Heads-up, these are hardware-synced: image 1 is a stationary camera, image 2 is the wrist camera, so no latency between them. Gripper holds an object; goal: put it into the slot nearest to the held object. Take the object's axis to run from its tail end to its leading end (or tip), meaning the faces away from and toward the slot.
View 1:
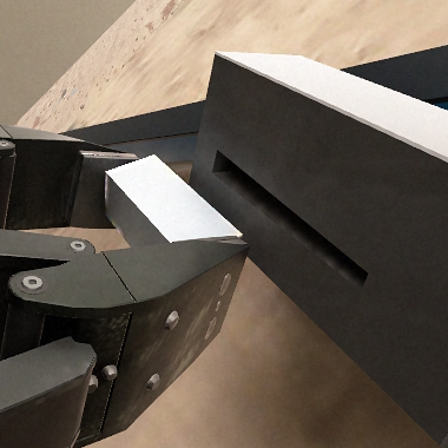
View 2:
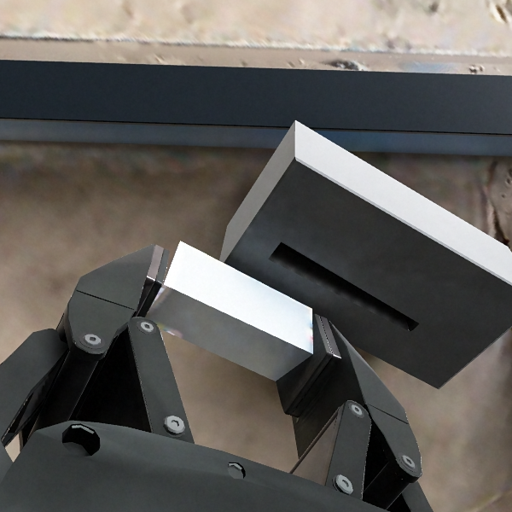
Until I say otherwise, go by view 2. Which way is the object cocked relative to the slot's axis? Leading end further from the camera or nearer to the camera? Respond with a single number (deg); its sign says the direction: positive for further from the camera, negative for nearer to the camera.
-9
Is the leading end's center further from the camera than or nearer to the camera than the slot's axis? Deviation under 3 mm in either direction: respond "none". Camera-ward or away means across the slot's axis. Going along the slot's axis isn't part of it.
nearer
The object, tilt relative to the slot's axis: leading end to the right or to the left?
right
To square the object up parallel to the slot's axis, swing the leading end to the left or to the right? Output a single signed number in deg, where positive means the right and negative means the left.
-3
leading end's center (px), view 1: (193, 190)
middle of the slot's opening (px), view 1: (276, 207)
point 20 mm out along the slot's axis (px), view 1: (207, 219)
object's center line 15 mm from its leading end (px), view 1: (148, 204)
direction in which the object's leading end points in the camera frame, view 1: [0.87, -0.25, 0.44]
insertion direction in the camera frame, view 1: [0.87, -0.09, 0.48]
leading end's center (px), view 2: (247, 276)
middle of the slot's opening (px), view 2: (348, 288)
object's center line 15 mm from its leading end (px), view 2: (241, 311)
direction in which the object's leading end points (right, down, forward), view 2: [0.15, -0.66, 0.73]
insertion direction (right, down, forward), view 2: [0.11, -0.54, 0.83]
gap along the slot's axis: 3.0 mm
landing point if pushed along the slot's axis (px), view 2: (248, 271)
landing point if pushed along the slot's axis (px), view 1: (201, 189)
